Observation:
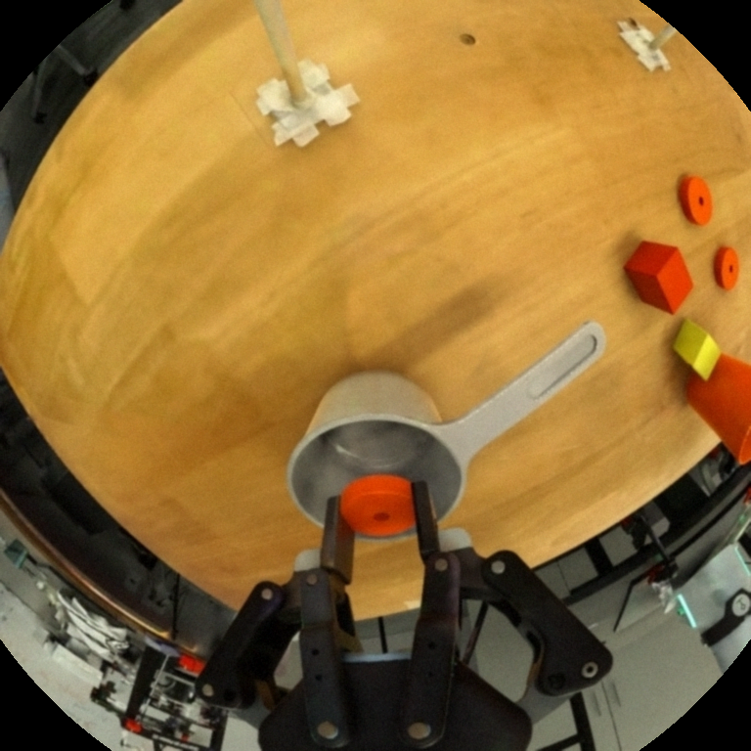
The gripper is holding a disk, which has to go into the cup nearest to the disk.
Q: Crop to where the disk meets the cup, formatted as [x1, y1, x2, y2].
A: [160, 280, 500, 620]
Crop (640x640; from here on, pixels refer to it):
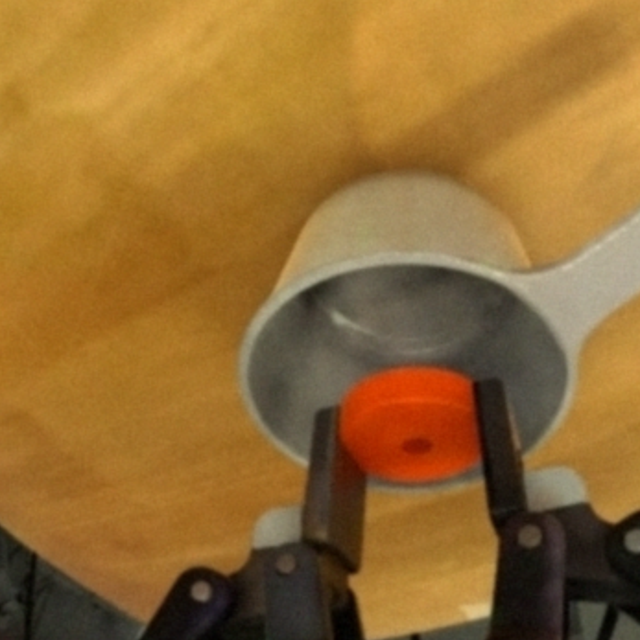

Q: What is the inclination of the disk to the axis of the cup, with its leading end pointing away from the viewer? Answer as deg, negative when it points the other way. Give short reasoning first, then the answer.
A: If it were straight, the disk would be seen about 47° from end-on
It's seen about 54° from end-on
Its back end leans 54 - 47 = 7° away from the viewer, so its leading end points toward the viewer
Answer: -7

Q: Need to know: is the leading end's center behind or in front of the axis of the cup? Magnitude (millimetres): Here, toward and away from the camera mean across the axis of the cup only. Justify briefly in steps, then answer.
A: Leading end at [414, 412], cup at [407, 397]
Gap along the axis ≈ 4.2 mm
Pushed straight in, it lands at [414, 400]
Its miss has a component of 3.0 px away from the viewer
Scale that way ≈ 2.69 px/mm
Offset = 3.0 / 2.69 = 1.1 mm
Answer: behind, 1.1 mm

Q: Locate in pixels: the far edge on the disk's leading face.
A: [413, 451]

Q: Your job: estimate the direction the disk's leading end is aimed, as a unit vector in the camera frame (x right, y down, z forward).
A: [-0.02, -0.53, 0.85]

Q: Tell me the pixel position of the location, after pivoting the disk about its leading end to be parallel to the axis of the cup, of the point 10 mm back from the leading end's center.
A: [414, 443]
